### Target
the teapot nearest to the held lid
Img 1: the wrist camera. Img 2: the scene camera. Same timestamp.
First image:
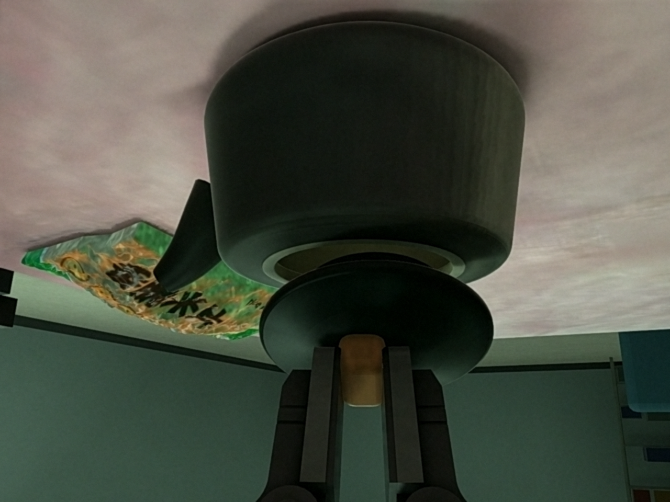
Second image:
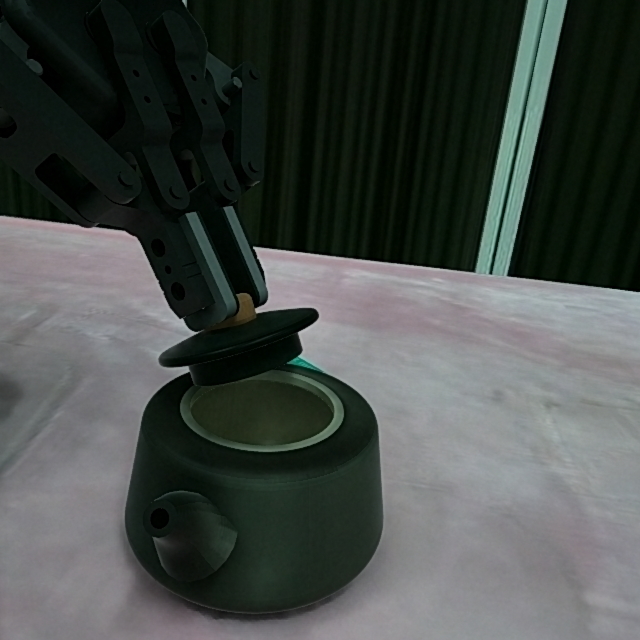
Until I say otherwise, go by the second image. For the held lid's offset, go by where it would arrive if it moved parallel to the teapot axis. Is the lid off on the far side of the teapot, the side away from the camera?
Yes

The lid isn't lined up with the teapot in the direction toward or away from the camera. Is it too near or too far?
Too far

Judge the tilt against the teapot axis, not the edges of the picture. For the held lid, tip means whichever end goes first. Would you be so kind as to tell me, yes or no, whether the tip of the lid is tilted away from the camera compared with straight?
No

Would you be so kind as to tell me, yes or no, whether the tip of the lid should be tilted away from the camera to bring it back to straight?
Yes

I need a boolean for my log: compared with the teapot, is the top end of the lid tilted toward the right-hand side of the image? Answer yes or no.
no

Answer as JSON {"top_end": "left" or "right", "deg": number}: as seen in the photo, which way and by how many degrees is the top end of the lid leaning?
{"top_end": "left", "deg": 20}

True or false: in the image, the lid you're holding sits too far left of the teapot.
True

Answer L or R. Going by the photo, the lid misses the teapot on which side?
L

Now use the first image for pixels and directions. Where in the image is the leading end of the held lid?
(374, 301)

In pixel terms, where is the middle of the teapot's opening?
(362, 271)

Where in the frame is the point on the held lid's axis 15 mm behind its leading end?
(374, 348)

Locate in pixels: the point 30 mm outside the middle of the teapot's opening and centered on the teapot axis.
(363, 374)

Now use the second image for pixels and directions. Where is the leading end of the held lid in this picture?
(248, 365)

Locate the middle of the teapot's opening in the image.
(263, 404)

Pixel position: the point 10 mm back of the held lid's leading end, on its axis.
(241, 340)

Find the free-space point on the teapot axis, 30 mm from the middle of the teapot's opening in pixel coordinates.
(267, 329)

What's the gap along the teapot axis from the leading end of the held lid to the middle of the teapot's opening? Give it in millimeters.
11.4 mm

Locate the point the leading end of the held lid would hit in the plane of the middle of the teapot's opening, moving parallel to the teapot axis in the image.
(247, 392)

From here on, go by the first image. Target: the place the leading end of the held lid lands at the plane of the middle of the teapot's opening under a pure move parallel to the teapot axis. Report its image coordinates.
(374, 262)

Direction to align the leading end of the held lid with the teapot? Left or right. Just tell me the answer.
Left

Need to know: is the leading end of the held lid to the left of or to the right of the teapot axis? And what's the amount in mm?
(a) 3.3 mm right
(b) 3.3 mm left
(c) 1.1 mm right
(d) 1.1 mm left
a
